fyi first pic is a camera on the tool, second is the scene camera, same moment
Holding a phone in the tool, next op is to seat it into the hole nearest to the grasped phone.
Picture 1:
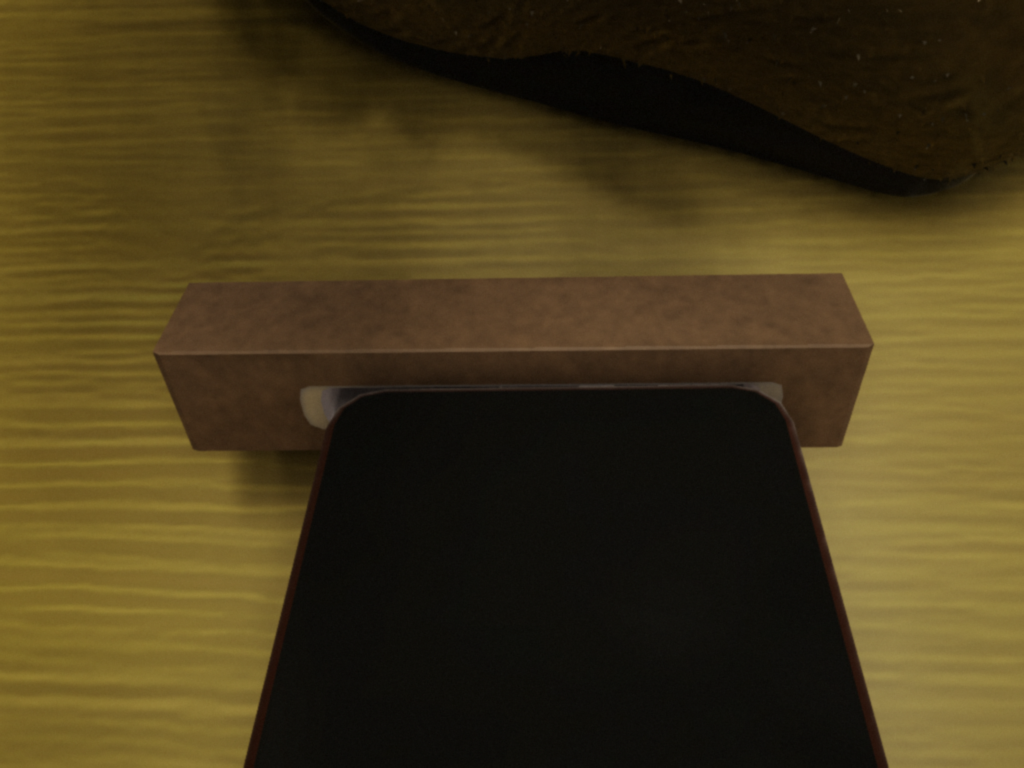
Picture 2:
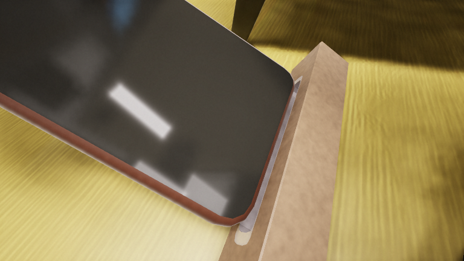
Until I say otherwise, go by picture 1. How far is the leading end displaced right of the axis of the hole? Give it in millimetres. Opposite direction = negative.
3
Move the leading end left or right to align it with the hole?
Left
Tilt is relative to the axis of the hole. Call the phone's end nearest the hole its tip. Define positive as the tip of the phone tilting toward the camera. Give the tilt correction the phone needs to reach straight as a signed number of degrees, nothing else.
-3
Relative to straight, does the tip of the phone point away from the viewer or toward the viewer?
toward
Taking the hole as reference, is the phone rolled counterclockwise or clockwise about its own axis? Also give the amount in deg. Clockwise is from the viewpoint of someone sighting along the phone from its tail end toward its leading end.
Counterclockwise, 1 deg
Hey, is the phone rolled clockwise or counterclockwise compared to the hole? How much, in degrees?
Counterclockwise, 1 deg
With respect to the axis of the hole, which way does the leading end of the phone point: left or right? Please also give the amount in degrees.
0 deg
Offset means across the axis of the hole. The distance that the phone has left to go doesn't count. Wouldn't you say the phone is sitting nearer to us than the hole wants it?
Yes
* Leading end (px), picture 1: (556, 399)
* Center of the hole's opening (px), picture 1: (538, 406)
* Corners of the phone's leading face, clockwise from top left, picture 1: (357, 385), (760, 379), (752, 413), (365, 417)
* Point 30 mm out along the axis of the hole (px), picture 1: (537, 548)
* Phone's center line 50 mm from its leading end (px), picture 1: (559, 688)
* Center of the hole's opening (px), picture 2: (275, 139)
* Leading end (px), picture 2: (274, 139)
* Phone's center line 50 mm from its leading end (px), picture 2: (161, 67)
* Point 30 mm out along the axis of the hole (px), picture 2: (215, 98)
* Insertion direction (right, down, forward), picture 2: [0.82, 0.54, 0.15]
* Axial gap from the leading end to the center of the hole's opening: 2 mm
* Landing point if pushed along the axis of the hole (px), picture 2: (279, 142)
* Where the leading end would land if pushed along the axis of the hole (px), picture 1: (556, 389)
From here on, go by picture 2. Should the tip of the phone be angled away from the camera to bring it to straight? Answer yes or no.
yes
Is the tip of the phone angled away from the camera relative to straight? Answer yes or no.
no
